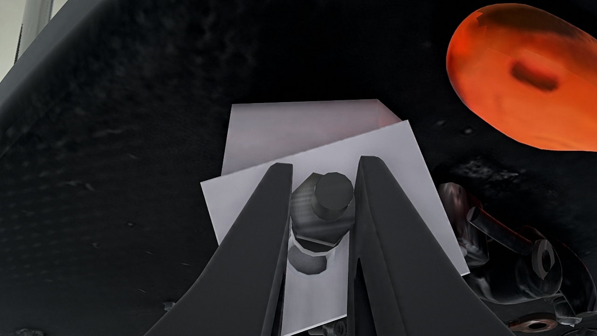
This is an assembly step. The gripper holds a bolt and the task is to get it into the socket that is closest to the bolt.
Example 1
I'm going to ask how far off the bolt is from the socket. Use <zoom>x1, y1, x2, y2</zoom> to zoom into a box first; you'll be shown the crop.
<zoom>250, 160, 380, 290</zoom>
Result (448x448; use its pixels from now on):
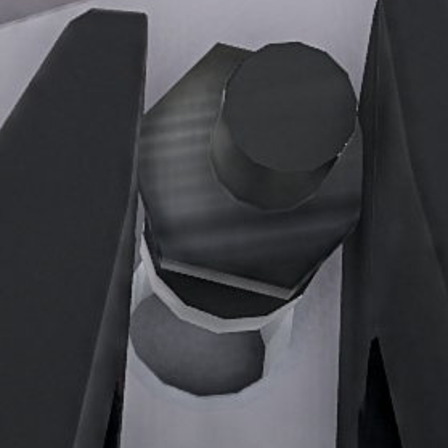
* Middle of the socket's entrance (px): [209, 311]
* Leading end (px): [227, 246]
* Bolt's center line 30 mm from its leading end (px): [281, 120]
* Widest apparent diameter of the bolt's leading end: 177 px
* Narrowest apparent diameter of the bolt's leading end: 170 px
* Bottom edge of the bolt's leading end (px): [228, 335]
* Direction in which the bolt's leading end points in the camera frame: [-0.04, 0.28, 0.96]
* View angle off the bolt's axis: 11°
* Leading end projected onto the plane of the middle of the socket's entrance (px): [213, 284]

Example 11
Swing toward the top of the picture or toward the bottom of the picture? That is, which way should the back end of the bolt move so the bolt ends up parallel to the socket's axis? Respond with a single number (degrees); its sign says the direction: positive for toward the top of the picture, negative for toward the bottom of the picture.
+1

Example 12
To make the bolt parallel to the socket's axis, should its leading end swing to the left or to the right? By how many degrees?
0°

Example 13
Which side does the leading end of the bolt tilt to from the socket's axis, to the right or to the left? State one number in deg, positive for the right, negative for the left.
0

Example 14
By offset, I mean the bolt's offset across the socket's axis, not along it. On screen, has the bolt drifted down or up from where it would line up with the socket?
Up
